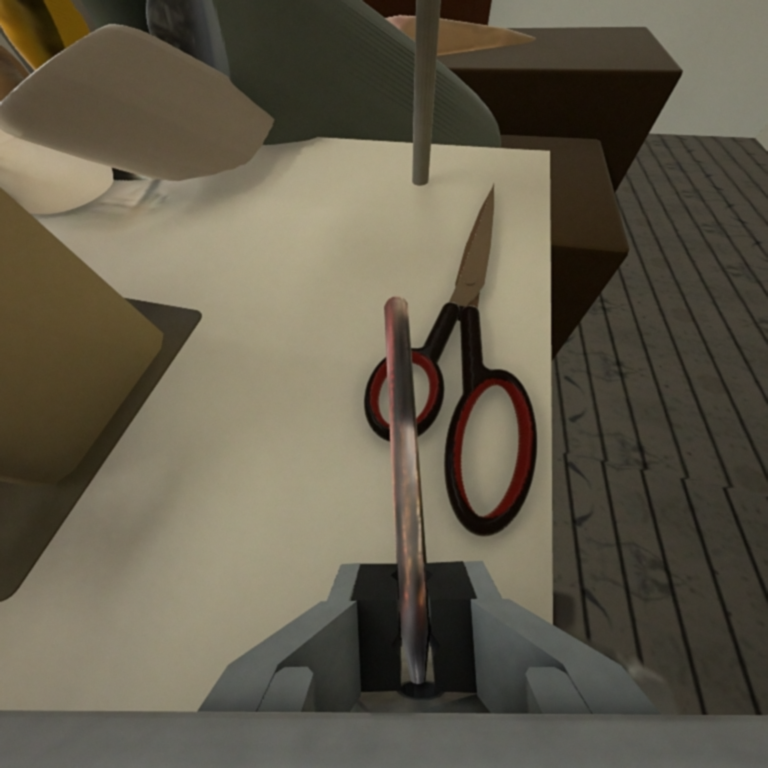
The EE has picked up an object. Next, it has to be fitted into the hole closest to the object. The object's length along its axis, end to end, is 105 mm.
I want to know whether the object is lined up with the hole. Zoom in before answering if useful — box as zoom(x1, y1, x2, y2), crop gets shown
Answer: zoom(310, 490, 540, 720)
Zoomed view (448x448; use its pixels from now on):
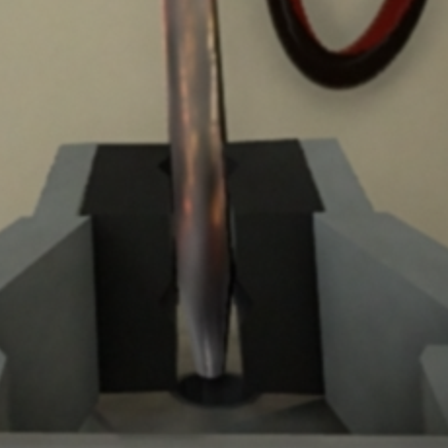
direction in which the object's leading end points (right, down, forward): [0.04, 0.93, -0.36]
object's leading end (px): (210, 369)
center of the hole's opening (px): (214, 388)
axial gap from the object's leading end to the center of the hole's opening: 1.5 mm
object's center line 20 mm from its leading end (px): (198, 173)
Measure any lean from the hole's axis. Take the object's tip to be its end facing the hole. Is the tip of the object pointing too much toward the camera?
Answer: No
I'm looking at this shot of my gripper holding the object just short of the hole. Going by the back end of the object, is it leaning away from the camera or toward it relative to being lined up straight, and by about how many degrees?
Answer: Toward the camera, 8°
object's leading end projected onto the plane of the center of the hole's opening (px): (211, 387)
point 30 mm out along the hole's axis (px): (196, 98)
